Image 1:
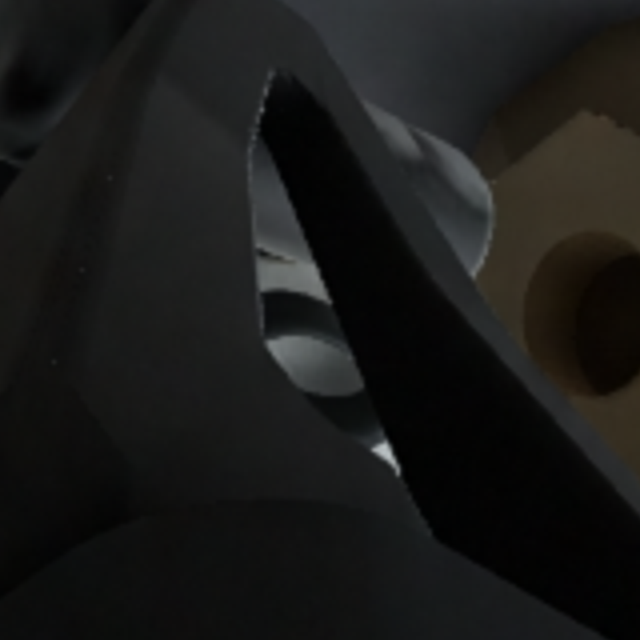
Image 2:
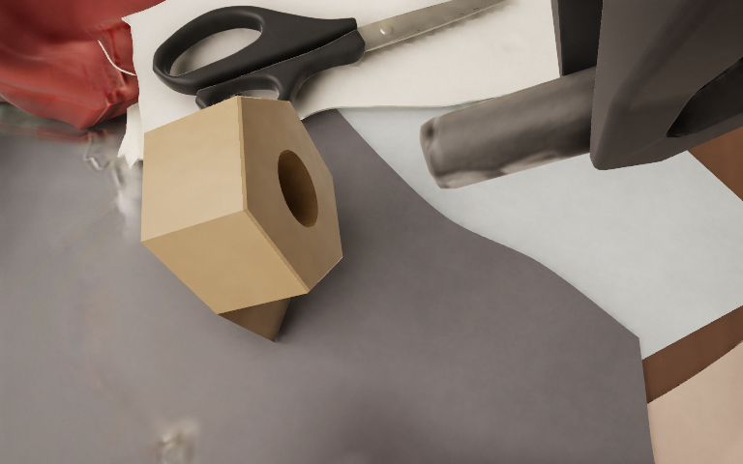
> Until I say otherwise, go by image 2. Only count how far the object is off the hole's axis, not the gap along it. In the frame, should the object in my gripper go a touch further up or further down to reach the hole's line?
up
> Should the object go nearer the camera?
Yes
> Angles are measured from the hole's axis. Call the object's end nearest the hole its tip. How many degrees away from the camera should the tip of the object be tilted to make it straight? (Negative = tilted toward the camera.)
3°
